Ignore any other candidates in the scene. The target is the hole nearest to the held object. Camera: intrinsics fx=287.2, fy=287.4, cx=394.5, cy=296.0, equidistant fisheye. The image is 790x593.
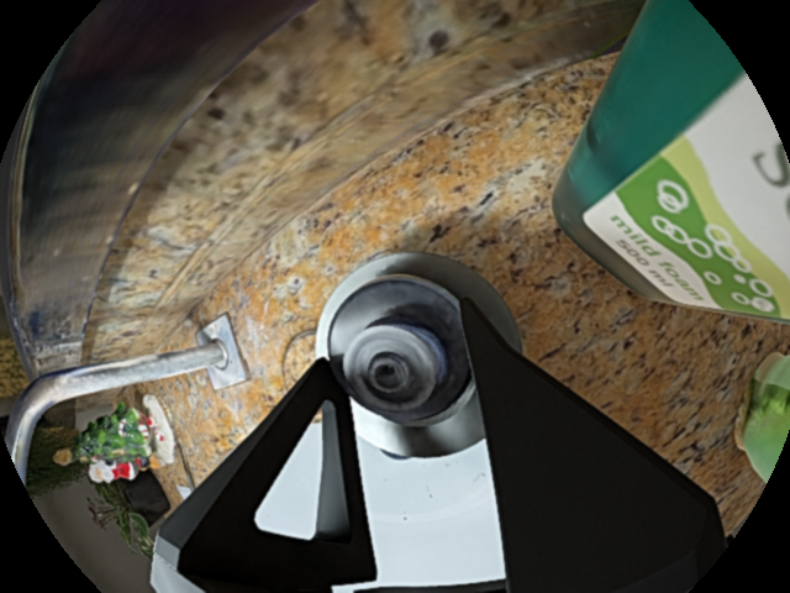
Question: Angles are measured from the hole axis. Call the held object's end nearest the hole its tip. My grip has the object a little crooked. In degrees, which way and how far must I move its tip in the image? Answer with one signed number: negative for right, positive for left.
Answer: -4°
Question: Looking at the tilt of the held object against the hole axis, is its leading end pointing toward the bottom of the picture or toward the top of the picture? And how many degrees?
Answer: 8 degrees up
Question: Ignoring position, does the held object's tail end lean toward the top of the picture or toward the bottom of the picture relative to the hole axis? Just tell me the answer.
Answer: down
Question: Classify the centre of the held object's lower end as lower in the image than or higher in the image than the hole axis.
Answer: higher
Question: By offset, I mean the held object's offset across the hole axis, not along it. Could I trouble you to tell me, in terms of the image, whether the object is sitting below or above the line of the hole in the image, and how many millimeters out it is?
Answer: Above, 7.1 mm
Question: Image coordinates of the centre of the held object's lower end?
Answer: [401, 350]
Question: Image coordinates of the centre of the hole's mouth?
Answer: [408, 364]
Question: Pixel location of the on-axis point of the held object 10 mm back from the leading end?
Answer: [394, 362]
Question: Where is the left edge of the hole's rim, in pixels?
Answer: [346, 358]
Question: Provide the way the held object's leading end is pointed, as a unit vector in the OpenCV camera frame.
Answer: [0.24, -0.19, 0.95]
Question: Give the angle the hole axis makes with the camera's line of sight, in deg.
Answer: 22
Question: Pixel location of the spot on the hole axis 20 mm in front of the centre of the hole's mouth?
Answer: [390, 382]
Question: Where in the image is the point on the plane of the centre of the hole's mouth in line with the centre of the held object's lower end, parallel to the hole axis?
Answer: [408, 345]
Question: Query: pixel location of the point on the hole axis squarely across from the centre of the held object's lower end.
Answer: [402, 370]
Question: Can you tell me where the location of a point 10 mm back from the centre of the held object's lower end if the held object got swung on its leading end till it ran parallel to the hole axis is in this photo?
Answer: [391, 357]
